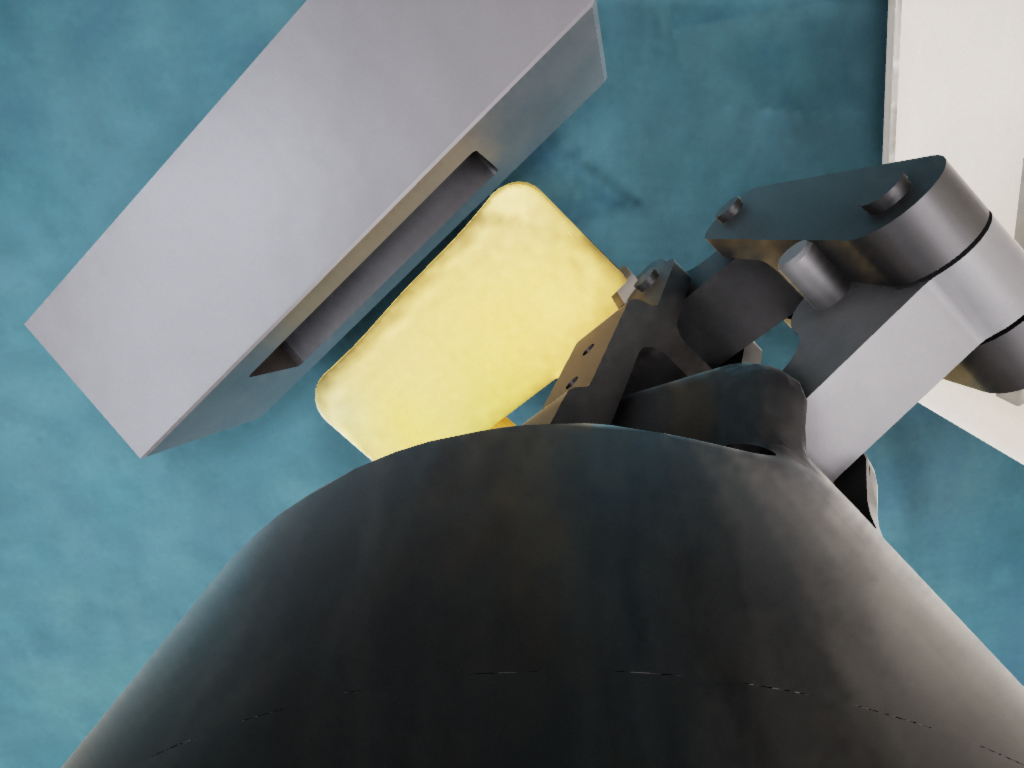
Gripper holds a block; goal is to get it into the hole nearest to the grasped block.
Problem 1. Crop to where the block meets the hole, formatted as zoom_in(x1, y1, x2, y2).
zoom_in(170, 0, 610, 440)
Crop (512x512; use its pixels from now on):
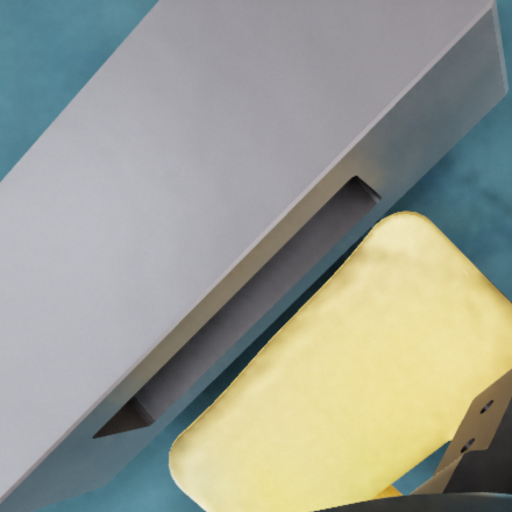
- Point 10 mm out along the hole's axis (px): [272, 352]
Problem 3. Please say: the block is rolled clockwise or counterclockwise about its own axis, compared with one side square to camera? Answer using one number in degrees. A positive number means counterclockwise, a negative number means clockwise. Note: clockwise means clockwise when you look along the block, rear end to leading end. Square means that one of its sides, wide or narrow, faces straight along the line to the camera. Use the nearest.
+13
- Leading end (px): [279, 327]
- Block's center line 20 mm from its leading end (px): [351, 394]
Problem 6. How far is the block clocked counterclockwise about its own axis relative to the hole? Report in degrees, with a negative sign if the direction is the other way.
+1
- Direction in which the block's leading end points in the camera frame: [-0.72, -0.67, -0.17]
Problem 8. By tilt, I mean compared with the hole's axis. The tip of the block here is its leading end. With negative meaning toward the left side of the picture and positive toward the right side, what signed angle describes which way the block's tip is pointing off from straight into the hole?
-6°
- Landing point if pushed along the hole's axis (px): [256, 301]
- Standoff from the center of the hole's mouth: 7.3 mm
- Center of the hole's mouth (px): [240, 315]
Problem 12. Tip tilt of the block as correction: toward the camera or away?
As correction, the tip should be tilted 11° away from the camera.
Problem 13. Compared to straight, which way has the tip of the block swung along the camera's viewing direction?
Toward the camera
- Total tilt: 12°
